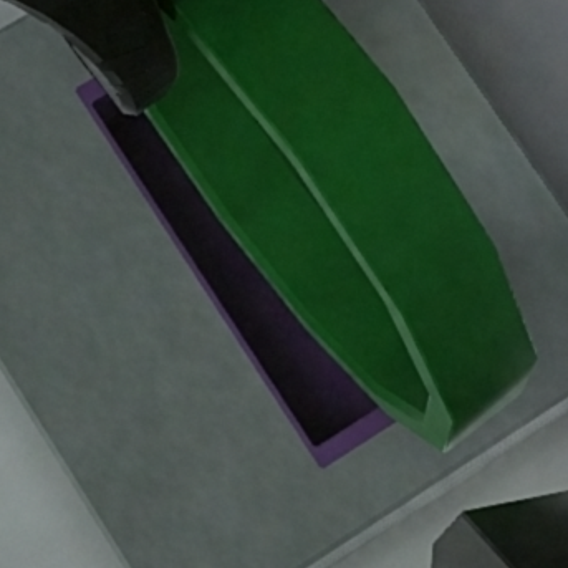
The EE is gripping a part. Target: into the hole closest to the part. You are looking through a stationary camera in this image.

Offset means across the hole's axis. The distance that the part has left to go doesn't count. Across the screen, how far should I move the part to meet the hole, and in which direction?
6.3 mm to the left
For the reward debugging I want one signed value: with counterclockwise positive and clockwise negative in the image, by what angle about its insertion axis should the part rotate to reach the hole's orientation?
-5°
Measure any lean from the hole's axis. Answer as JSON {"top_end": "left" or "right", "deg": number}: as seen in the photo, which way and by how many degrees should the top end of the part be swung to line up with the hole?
{"top_end": "right", "deg": 3}
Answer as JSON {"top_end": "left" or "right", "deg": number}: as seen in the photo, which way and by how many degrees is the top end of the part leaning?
{"top_end": "left", "deg": 3}
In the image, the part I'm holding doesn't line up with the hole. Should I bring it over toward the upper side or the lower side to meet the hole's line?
upper
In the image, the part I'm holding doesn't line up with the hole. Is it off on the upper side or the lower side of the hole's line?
lower
